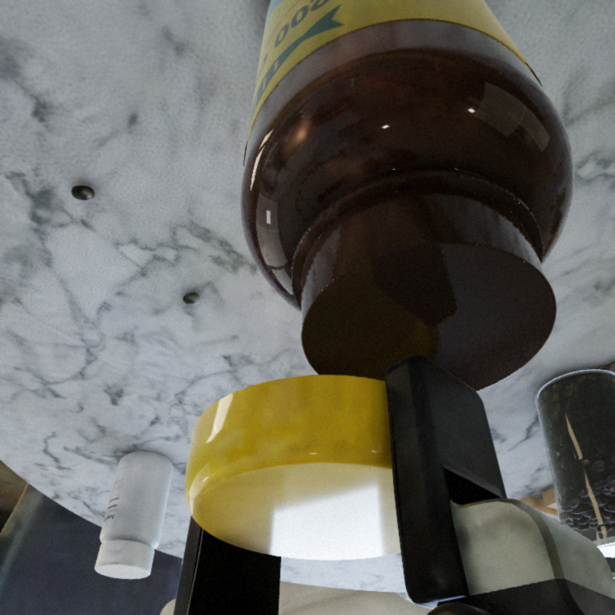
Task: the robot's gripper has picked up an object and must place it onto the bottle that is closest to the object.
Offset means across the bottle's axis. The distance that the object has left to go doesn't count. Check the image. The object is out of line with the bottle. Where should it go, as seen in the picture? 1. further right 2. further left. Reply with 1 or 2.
1

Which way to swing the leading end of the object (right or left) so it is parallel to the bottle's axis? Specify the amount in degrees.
left, 1°

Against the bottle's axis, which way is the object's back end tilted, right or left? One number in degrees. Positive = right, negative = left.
-1

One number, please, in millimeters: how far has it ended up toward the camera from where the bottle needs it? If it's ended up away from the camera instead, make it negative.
-19.1 mm

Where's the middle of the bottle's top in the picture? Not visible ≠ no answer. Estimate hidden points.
[425, 338]

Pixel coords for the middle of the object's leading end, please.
[325, 449]

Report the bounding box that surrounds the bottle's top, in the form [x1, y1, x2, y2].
[300, 243, 557, 404]

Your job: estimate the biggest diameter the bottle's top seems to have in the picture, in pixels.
258 px

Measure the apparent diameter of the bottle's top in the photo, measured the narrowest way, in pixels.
158 px

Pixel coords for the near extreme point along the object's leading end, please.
[305, 373]

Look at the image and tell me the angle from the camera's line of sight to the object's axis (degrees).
64°

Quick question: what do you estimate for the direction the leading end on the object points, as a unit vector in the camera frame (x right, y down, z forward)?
[0.02, -0.74, 0.67]

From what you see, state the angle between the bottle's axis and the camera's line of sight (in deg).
52°

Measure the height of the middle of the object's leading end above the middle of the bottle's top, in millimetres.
12.5 mm

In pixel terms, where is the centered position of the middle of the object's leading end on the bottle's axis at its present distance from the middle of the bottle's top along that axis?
[435, 392]

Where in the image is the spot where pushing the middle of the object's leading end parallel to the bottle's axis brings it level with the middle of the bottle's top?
[324, 398]

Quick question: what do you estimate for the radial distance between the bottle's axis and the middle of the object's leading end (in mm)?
29.4 mm
